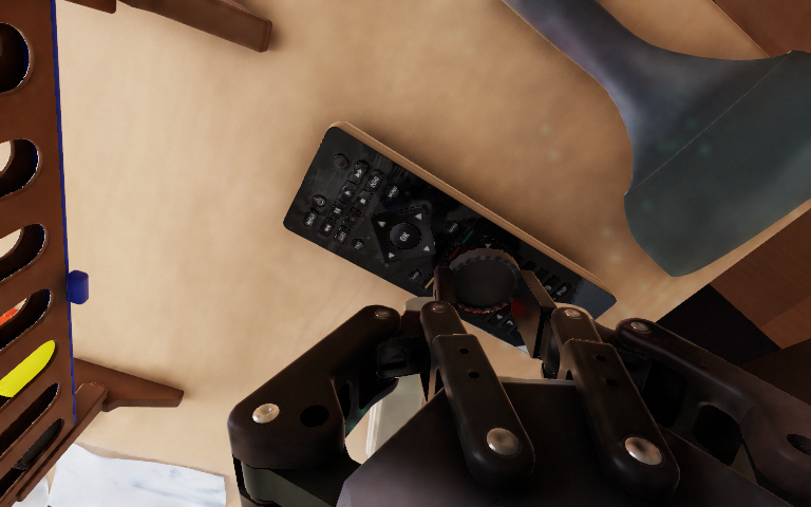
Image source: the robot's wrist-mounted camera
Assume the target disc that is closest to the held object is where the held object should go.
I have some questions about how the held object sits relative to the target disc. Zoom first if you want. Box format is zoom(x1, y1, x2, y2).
zoom(410, 180, 550, 320)
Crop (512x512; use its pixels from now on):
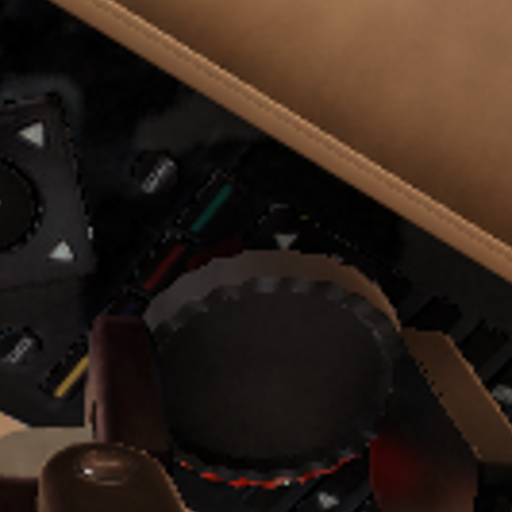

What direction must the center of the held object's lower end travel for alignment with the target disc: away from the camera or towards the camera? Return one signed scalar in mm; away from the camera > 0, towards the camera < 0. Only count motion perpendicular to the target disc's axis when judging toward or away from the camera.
9

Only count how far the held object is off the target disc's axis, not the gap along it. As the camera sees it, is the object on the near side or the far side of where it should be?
the near side

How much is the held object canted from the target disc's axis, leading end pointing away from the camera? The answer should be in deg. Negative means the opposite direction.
-5

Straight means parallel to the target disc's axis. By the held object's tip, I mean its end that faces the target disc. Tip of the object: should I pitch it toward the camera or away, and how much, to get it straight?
Away, 5°

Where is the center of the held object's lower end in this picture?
[262, 353]

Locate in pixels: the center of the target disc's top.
[270, 392]

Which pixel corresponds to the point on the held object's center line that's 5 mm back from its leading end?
[267, 380]

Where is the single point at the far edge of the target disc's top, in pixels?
[291, 487]

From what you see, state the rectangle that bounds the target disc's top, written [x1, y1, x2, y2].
[142, 285, 400, 488]

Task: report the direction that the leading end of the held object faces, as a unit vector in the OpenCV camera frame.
[0.05, -0.60, 0.80]

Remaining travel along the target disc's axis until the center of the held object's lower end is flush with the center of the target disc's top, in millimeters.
4 mm

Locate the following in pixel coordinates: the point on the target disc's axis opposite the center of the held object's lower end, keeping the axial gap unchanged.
[274, 410]

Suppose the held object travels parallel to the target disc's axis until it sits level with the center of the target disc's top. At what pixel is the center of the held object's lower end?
[258, 335]
